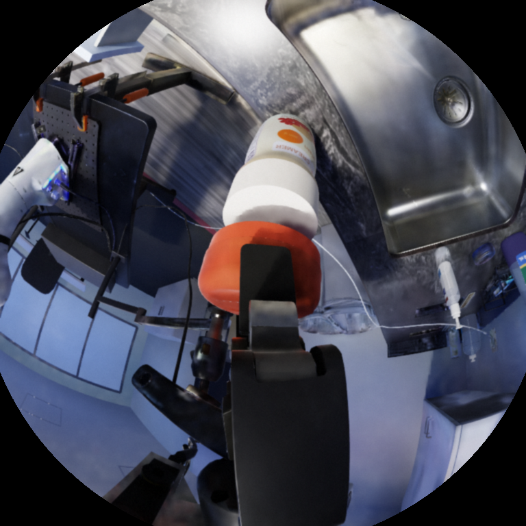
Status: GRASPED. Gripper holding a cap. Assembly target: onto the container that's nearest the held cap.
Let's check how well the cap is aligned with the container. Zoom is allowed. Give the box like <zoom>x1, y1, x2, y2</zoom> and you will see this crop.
<zoom>180, 150, 370, 340</zoom>
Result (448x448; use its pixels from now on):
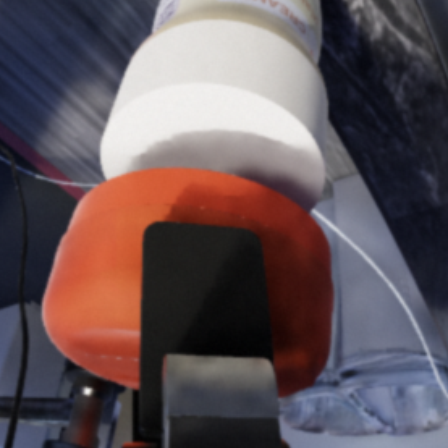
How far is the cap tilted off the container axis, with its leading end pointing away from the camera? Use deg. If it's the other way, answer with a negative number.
-4
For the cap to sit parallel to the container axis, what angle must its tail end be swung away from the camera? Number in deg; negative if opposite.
-4
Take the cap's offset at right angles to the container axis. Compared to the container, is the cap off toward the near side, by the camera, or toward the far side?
Toward the far side, 9.3 mm.
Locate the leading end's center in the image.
(199, 253)
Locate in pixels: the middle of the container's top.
(210, 177)
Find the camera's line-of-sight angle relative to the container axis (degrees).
46
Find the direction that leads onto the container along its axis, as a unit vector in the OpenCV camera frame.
[0.15, -0.83, 0.54]
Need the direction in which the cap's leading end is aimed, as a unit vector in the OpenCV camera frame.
[0.15, -0.86, 0.48]
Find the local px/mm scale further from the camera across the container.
2.4
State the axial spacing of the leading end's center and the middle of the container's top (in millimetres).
20.5
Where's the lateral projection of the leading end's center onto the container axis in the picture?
(199, 233)
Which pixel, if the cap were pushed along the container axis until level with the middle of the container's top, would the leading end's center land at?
(209, 198)
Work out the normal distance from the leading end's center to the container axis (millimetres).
9.3
